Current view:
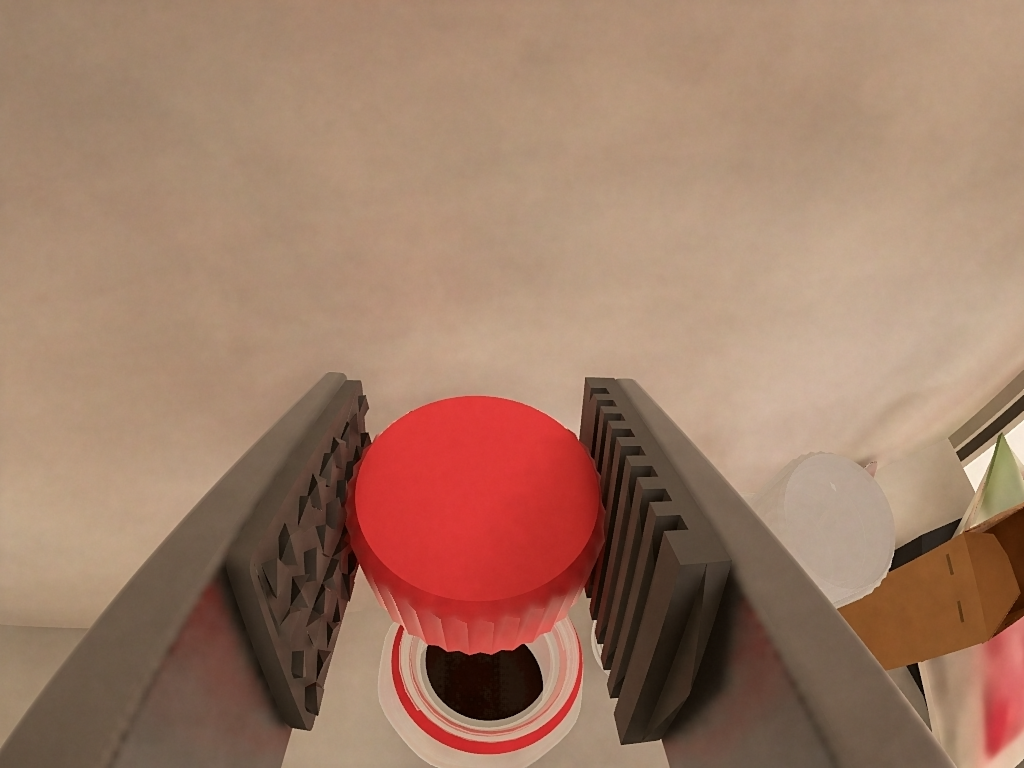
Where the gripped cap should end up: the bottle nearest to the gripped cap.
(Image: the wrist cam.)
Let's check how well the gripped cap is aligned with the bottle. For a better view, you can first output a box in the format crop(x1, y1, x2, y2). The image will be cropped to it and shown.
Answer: crop(160, 178, 750, 768)
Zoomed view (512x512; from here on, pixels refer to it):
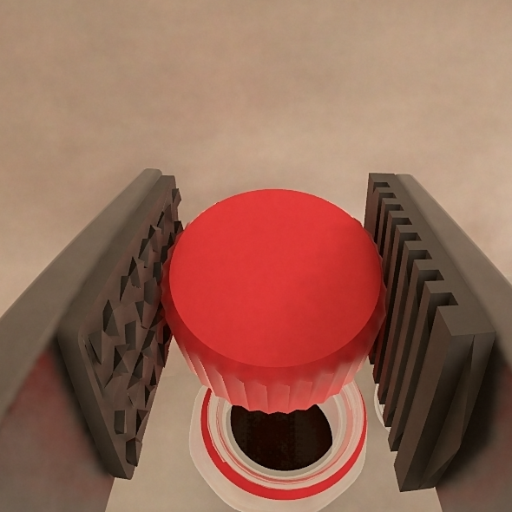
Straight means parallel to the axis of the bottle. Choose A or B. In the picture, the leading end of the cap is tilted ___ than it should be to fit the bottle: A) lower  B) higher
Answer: A
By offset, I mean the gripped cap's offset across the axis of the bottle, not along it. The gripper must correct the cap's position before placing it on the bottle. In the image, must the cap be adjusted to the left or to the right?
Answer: To the right
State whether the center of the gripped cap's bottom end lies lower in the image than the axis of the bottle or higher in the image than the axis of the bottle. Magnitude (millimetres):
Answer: Higher, 13.8 mm
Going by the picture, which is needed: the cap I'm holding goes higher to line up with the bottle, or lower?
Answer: lower
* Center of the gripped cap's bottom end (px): [275, 322]
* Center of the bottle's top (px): [286, 414]
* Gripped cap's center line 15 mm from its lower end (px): [275, 272]
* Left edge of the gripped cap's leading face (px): [179, 318]
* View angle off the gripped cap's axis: 26°
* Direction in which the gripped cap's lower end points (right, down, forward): [-0.06, 0.70, 0.71]
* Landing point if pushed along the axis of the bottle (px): [274, 334]
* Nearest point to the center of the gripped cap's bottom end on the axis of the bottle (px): [288, 410]
